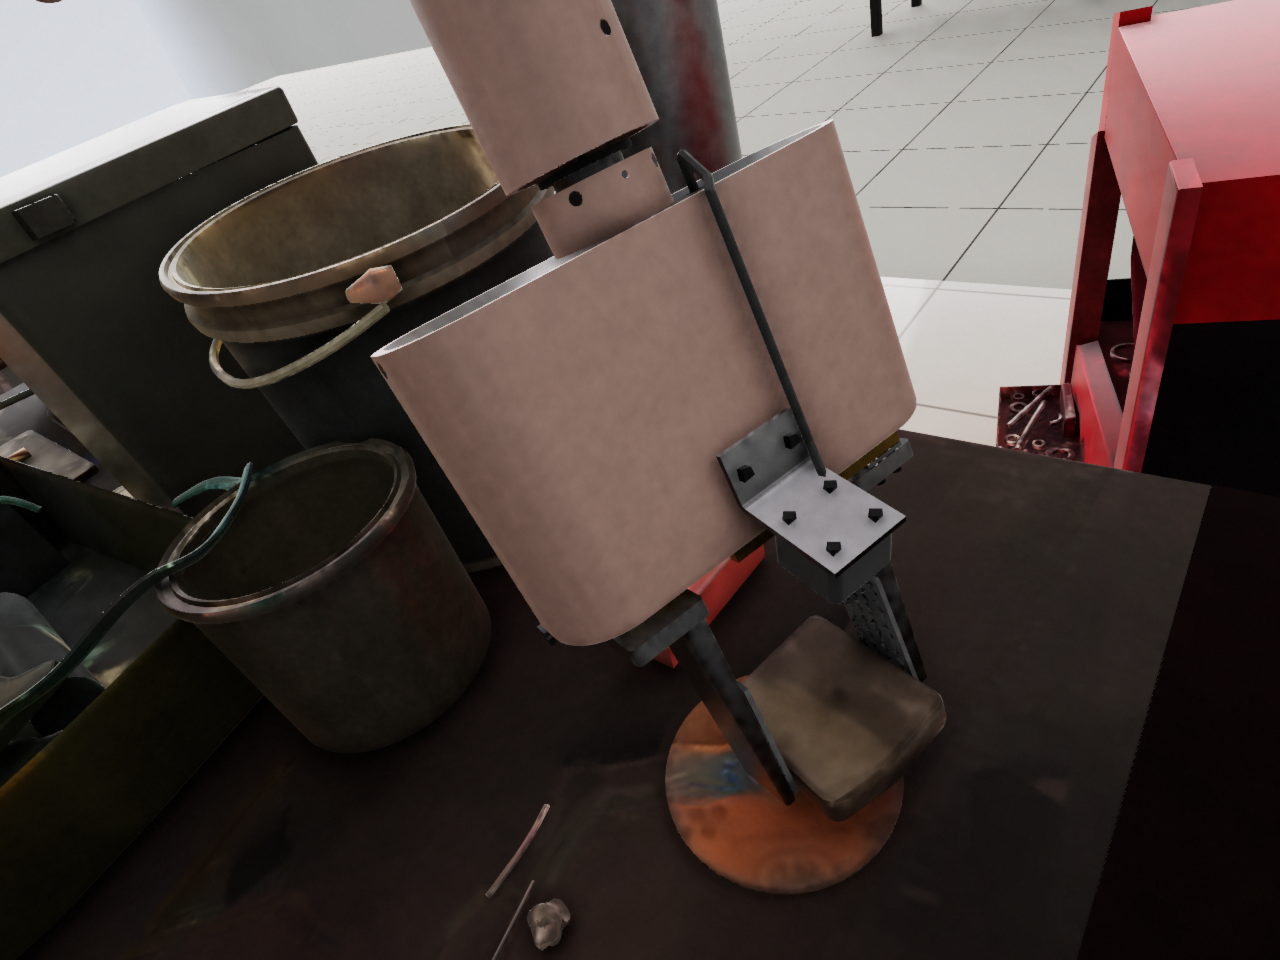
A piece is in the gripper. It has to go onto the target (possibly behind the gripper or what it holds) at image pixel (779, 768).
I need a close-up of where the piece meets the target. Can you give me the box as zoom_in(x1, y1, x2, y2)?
zoom_in(580, 360, 1180, 960)
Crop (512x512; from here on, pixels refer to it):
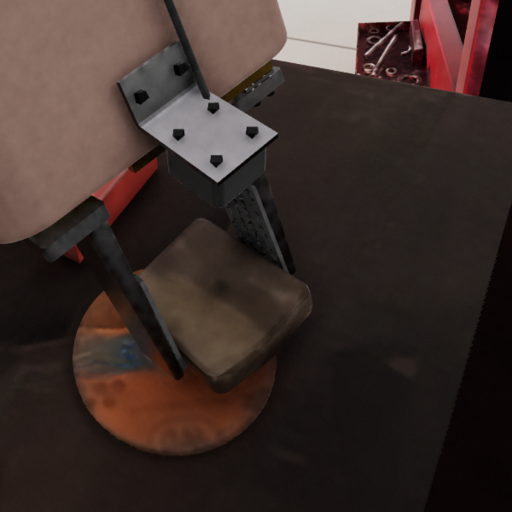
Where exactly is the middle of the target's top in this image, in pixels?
[170, 348]
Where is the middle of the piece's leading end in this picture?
[215, 307]
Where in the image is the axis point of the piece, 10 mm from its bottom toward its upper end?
[213, 294]
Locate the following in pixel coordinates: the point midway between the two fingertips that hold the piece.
[218, 309]
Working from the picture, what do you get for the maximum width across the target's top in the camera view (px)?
203
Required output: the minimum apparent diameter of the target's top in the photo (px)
190
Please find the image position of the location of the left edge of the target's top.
[72, 363]
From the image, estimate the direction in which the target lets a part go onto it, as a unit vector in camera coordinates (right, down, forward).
[0.25, 0.75, 0.61]
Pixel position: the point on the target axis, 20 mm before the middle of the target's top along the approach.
[164, 325]
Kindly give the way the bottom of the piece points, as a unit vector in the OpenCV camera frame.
[0.25, 0.75, 0.61]
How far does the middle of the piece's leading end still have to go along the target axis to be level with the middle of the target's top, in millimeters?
17.9 mm
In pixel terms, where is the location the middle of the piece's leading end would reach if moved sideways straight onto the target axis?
[164, 327]
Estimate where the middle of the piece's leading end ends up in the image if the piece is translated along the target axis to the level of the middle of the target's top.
[219, 328]
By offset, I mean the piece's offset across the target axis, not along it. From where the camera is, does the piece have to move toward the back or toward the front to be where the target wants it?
front
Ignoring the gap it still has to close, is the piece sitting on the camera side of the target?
No
